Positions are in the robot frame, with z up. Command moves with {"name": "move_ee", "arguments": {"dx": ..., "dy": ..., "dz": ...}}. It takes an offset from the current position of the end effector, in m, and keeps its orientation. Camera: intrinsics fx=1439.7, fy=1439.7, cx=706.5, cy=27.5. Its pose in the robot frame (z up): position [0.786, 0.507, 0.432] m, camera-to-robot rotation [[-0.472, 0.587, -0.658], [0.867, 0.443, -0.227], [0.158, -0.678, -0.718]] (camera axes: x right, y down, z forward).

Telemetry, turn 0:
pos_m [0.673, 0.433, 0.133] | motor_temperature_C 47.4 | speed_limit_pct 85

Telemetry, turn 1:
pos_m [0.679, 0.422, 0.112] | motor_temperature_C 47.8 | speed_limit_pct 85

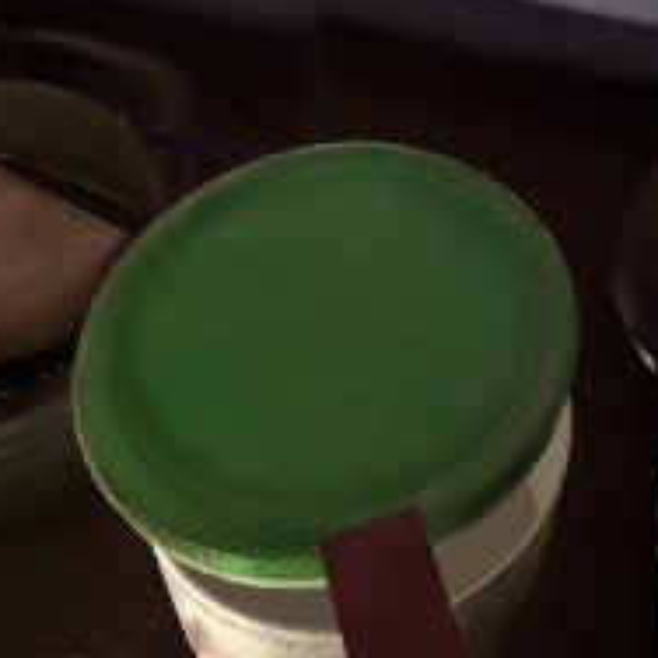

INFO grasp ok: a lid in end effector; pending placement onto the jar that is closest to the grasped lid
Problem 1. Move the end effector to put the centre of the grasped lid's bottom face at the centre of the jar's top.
{"name": "move_ee", "arguments": {"dx": 0.001, "dy": 0.007, "dz": -0.025}}

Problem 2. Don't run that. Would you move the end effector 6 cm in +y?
{"name": "move_ee", "arguments": {"dx": 0.000, "dy": 0.060, "dz": 0.000}}
